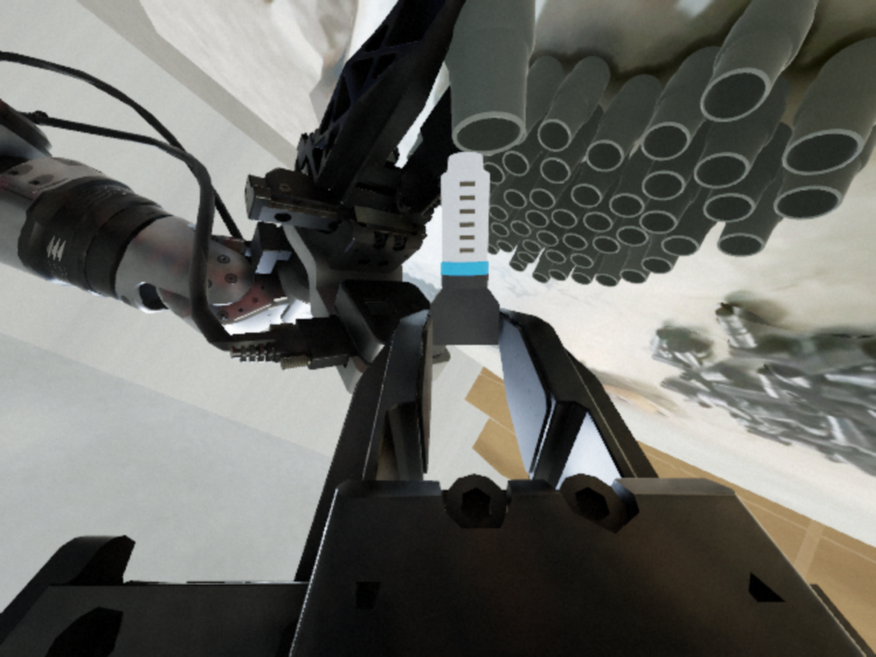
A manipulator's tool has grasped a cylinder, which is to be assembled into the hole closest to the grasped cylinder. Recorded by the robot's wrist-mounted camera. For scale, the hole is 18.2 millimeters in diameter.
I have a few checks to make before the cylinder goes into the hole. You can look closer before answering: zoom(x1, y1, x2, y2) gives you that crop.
zoom(290, 40, 590, 340)
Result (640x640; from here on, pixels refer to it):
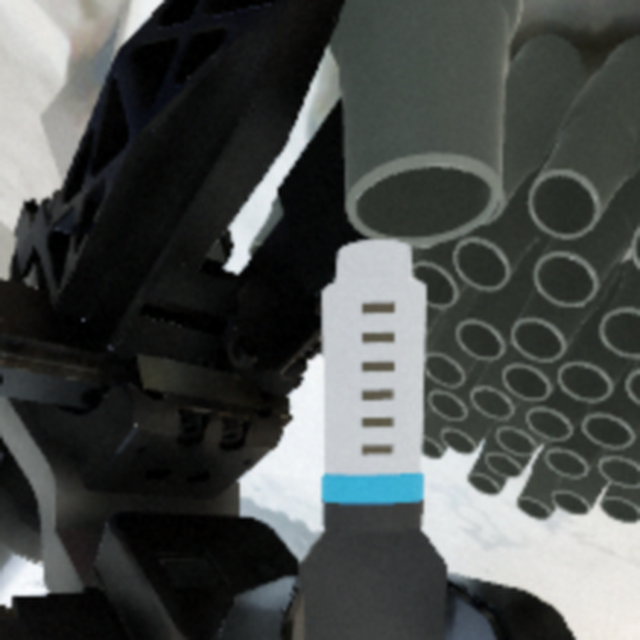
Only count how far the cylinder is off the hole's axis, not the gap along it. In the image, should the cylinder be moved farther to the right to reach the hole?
Yes
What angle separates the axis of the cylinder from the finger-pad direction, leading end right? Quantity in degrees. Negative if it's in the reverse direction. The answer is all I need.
0
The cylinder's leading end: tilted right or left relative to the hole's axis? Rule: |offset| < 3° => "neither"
neither
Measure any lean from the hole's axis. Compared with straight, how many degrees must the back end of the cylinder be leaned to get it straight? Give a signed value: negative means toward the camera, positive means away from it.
-11°
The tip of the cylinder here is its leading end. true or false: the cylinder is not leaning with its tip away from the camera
true
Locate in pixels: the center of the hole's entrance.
(422, 209)
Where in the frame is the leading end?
(374, 251)
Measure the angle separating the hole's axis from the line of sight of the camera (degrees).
62°
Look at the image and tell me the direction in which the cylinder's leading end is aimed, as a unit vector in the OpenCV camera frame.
[-0.02, -0.96, -0.26]
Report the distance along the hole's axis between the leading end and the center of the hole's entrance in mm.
5 mm
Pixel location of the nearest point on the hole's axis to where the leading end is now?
(422, 248)
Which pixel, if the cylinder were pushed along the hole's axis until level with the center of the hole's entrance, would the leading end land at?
(374, 212)
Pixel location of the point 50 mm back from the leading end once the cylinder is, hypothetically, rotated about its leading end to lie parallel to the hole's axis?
(377, 610)
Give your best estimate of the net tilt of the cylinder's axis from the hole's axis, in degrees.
11°
